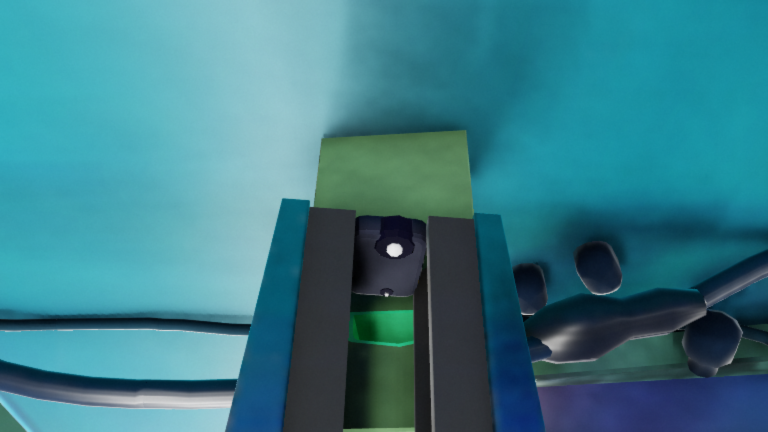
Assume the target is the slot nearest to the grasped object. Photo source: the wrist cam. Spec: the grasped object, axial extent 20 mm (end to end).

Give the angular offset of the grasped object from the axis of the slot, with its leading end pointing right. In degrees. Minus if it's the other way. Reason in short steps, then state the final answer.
Leading end at (380, 289)
10 mm back along its center line: (386, 257)
If it were straight, that would be at (375, 256)
The difference has a component of 10.6 px right
At about 5.77 px/mm, that's 10.6 / 5.77 = 1.8 mm
Its back end leans asin(1.8 / 10) = 10° that way, so its leading end points left
Answer: -10
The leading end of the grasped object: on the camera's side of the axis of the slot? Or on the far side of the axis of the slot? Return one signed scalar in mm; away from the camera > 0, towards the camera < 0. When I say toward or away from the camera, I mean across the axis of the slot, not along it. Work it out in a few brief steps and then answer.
Leading end at (380, 289), slot at (392, 328)
Gap along the axis ≈ 5.4 mm
Pushed straight in, it lands at (383, 305)
Its miss has a component of 24.3 px away from the camera
Scale that way ≈ 4.51 px/mm
Offset = 24.3 / 4.51 = 5.4 mm
Answer: 5.4
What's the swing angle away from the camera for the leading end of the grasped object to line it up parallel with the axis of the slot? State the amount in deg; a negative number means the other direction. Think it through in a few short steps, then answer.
Leading end at (380, 289)
10 mm back along its center line: (386, 257)
If it were straight, that would be at (375, 256)
The difference has a component of 2.4 px towards the camera
At about 4.55 px/mm, that's 2.4 / 4.55 = 0.5 mm
Its back end leans asin(0.5 / 10) = 3° that way, so its leading end points away from the camera
Answer: -3
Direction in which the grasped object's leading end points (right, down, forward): [-0.10, 0.63, 0.77]
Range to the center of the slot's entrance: 12.5 cm
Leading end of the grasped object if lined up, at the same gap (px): (389, 312)
